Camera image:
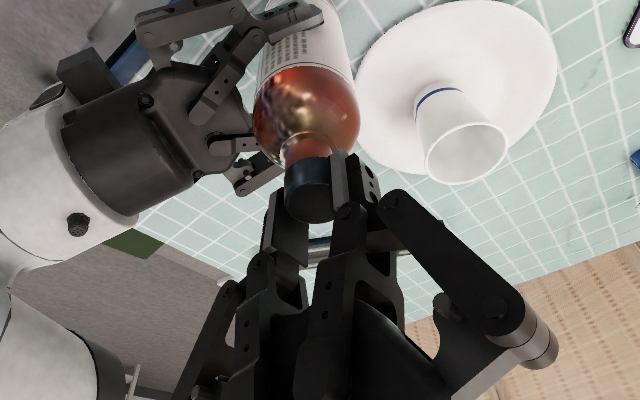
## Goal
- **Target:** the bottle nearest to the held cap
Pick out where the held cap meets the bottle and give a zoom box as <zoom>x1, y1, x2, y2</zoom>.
<zoom>270, 130, 370, 230</zoom>
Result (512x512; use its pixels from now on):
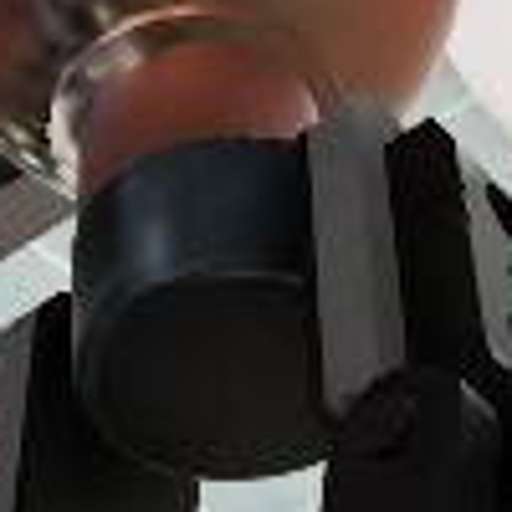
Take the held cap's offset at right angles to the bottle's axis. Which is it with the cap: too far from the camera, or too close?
Too close to the camera, 3.0 mm.
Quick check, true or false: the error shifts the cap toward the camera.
True
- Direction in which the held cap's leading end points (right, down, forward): [-0.07, -0.74, 0.67]
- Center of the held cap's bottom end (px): (232, 255)
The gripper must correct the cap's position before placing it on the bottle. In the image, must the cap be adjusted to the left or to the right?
To the left
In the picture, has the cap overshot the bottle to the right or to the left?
It has overshot to the right.
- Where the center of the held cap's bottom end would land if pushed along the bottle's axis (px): (229, 208)
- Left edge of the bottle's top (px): (76, 240)
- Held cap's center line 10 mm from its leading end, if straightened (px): (237, 332)
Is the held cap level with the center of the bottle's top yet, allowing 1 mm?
No
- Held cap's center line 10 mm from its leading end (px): (238, 332)
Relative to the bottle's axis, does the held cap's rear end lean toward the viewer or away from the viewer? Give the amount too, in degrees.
0°
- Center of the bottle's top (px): (204, 232)
